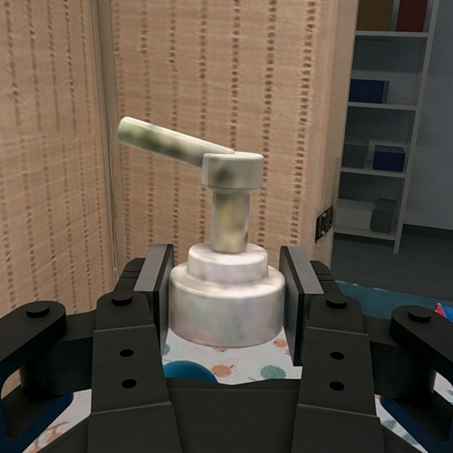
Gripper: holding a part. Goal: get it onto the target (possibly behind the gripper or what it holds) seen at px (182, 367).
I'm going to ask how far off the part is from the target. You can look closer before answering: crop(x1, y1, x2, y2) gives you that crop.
crop(60, 173, 340, 453)
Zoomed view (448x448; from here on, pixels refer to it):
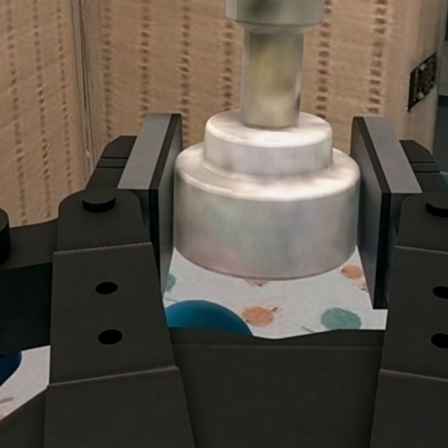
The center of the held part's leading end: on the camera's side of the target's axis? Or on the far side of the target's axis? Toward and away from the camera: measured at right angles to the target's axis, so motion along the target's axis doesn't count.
Camera's side
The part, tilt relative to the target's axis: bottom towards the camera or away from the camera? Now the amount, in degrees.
Towards, 4°
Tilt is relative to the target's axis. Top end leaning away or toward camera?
away
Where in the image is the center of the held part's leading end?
(263, 240)
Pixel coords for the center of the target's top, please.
(196, 311)
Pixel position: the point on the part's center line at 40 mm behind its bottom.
(273, 40)
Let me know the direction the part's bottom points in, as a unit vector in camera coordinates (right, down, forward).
[-0.05, 0.97, 0.23]
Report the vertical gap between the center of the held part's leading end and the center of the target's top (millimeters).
23 mm
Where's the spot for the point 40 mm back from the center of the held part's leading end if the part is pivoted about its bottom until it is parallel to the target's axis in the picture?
(274, 43)
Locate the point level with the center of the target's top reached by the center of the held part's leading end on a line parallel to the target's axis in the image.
(258, 339)
